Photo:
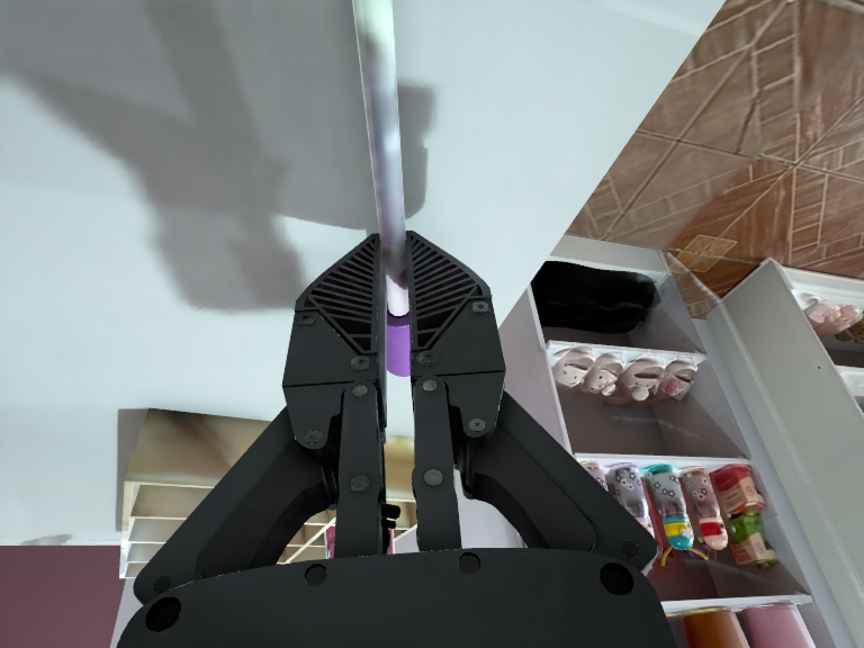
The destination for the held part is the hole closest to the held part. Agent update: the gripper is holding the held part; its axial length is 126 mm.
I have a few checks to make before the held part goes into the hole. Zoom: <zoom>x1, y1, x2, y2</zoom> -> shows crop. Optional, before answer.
<zoom>360, 250, 480, 370</zoom>
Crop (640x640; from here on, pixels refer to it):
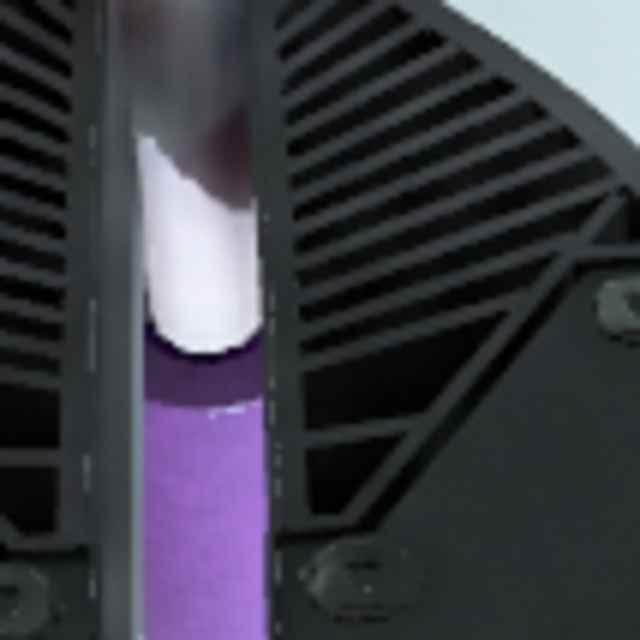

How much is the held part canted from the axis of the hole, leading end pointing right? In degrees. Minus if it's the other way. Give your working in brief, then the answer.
Leading end at [209, 321]
30 mm back along its center line: [187, 67]
If it were straight, that would be at [182, 65]
The difference has a component of 4.7 px right
At about 14.41 px/mm, that's 4.7 / 14.41 = 0.3 mm
Its back end leans asin(0.3 / 30) = 1° that way, so its leading end points left
So: -1

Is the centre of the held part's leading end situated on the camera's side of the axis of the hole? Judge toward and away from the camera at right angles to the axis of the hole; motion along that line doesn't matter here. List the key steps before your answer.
Leading end at [209, 321], hole at [207, 301]
Gap along the axis ≈ 0.8 mm
Pushed straight in, it lands at [210, 327]
Its miss has a component of 26.4 px towards the camera
Scale that way ≈ 10.18 px/mm
Offset = 26.4 / 10.18 = 2.6 mm
So: yes

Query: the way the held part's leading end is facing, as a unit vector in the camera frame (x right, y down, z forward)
[0.00, 0.57, 0.82]

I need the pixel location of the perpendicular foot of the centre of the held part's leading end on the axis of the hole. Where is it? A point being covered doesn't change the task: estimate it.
[207, 295]
